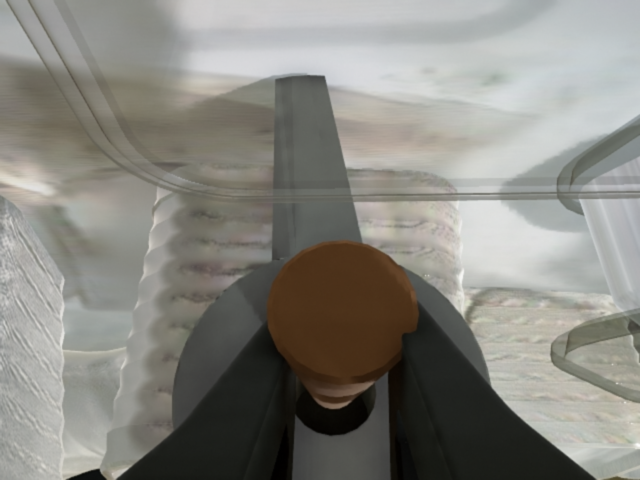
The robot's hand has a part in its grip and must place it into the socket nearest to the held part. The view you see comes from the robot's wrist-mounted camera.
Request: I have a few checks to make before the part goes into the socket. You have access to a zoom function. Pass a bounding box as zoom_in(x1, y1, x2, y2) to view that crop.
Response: zoom_in(200, 240, 440, 480)
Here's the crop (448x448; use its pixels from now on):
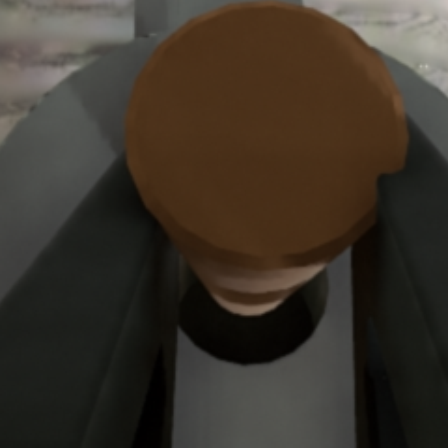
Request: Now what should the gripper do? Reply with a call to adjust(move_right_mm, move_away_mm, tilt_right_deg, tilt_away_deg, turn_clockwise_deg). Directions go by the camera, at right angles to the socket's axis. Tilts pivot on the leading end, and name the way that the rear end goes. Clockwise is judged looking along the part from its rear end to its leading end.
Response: adjust(0.0, -0.6, 0, 3, 0)
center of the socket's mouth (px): (248, 283)
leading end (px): (248, 273)
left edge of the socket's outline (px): (167, 274)
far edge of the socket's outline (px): (255, 205)
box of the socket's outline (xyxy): [167, 205, 328, 365]
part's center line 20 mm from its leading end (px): (255, 213)
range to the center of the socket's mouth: 12.1 cm
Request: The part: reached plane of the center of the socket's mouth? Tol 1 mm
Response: yes
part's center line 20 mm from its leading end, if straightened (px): (255, 198)
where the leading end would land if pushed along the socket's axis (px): (248, 276)
